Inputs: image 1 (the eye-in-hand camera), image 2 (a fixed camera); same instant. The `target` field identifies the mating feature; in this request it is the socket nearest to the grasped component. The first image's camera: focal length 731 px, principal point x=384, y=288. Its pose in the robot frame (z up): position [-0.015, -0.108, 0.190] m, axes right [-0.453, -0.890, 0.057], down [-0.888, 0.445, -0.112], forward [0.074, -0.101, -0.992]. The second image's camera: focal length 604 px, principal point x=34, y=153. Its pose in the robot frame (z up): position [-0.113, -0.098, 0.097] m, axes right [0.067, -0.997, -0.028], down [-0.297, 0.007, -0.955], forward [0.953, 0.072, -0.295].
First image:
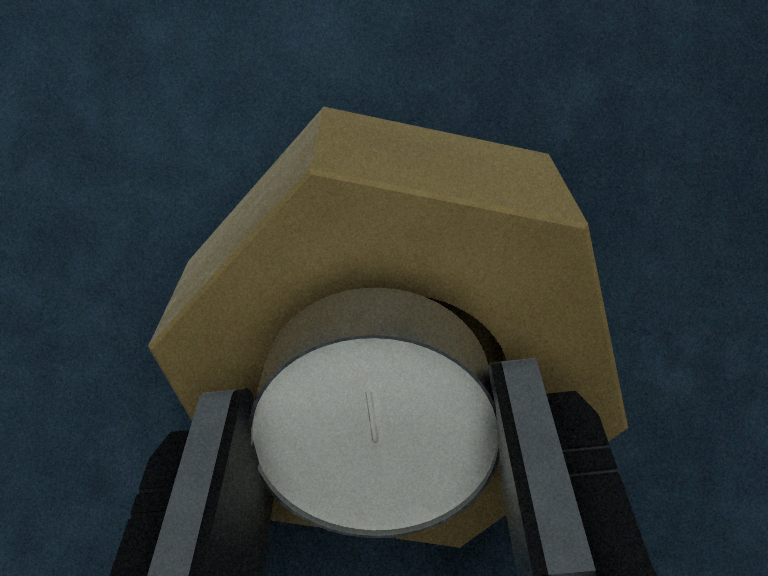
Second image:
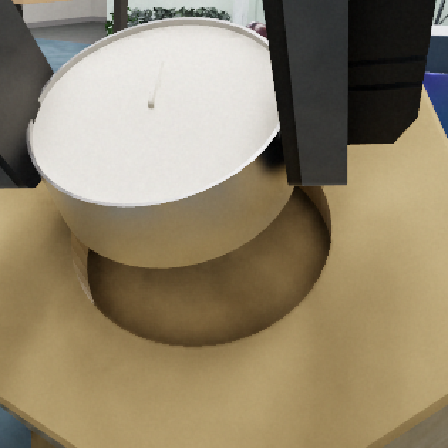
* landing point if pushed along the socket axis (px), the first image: x=376, y=363
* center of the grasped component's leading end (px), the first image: x=376, y=387
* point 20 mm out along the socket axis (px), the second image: x=164, y=146
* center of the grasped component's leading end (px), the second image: x=170, y=167
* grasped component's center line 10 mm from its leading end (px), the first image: x=375, y=423
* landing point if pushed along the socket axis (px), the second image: x=178, y=189
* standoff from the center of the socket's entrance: 6.5 mm
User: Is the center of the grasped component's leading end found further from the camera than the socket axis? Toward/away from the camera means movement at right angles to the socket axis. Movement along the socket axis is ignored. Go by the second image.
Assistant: yes
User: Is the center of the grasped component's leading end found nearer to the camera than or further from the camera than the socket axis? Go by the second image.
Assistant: further
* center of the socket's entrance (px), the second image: x=190, y=223
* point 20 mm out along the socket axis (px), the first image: x=399, y=471
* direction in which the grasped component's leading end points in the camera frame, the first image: [0.01, -0.45, 0.89]
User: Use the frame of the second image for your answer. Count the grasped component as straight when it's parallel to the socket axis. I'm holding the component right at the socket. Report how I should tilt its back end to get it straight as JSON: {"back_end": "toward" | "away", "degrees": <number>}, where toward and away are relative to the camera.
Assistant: {"back_end": "toward", "degrees": 4}
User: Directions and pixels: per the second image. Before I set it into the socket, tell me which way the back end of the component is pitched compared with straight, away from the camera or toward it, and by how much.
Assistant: Away from the camera by 4°
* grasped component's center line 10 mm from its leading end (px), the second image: x=156, y=124
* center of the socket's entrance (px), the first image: x=397, y=390
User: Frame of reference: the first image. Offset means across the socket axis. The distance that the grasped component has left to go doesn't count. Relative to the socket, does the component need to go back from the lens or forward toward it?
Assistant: Back from the lens, 6.0 mm.
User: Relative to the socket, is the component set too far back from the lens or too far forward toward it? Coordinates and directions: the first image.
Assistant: Too far forward toward the lens, 6.0 mm.
